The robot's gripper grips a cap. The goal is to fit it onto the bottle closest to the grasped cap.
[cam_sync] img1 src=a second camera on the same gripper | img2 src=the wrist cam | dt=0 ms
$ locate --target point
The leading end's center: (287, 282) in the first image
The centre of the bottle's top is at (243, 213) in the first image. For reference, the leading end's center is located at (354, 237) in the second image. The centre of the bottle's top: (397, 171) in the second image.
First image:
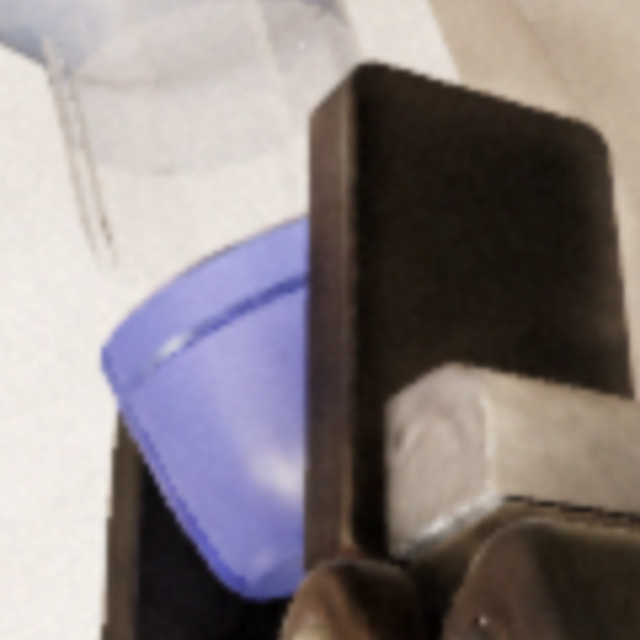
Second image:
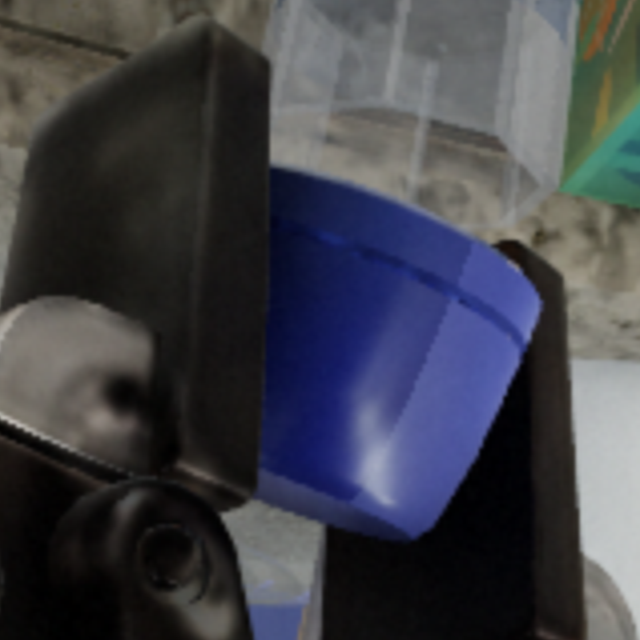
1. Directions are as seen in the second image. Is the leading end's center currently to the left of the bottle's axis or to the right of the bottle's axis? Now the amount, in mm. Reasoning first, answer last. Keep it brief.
Leading end at (354, 237), bottle at (397, 171)
Gap along the axis ≈ 5.8 mm
Pushed straight on, it lands at (367, 173)
Its miss has a component of 29.3 px left
Scale that way ≈ 12.36 px/mm
Offset = 29.3 / 12.36 = 2.4 mm
=> 2.4 mm left
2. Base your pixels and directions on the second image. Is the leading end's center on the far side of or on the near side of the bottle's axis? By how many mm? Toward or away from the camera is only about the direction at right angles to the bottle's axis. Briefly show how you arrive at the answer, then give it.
The second image: leading end at (354, 237), bottle at (397, 171)
The first image: leading end at (287, 282), bottle at (243, 213)
Let g be the gap along the axis, d the offset away from the second image's camera, and s the offset to the right in the second image
s ≈ -2.4 mm
In the second image it looks 5.9 mm out along the axis: 0.91 g + 0.41 d = 5.9
In the first image it looks 1.9 mm across the axis (right is positive): 0.97 d - 0.22 s = 1.9
Solving: g = 5.8 mm, d = 1.4 mm
=> 1.4 mm to the far side
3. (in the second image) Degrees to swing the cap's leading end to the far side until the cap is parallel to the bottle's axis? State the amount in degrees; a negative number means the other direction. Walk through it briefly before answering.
If it were straight, the cap would be seen about 68° from end-on
It's seen about 75° from end-on
Its tail end leans 75 - 68 = 7° to the far side, so its leading end points to the near side
=> 7
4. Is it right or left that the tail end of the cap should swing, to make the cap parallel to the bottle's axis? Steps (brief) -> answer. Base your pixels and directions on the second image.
Leading end at (354, 237)
20 mm back along its center line: (263, 467)
If it were straight, that would be at (308, 474)
The difference has a component of 46.2 px left
At about 13.33 px/mm, that's 46.2 / 13.33 = 3.5 mm
Its tail end leans asin(3.5 / 20) = 10° that way, so its leading end points right
=> Right
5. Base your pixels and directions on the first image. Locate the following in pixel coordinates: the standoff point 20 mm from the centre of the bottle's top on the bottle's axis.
(308, 443)
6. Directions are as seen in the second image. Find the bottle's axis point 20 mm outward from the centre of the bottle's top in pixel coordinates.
(354, 404)
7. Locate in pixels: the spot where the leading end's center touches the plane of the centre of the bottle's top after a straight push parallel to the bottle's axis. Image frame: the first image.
(269, 218)
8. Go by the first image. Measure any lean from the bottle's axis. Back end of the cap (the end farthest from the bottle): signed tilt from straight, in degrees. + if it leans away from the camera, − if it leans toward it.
9°
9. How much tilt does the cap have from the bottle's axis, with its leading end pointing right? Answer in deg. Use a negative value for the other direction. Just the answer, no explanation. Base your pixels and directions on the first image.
-8
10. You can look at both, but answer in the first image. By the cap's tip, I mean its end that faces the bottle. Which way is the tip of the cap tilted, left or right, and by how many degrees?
Left, 8 degrees
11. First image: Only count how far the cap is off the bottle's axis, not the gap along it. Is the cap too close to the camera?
No.
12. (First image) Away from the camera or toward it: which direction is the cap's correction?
Toward the camera.
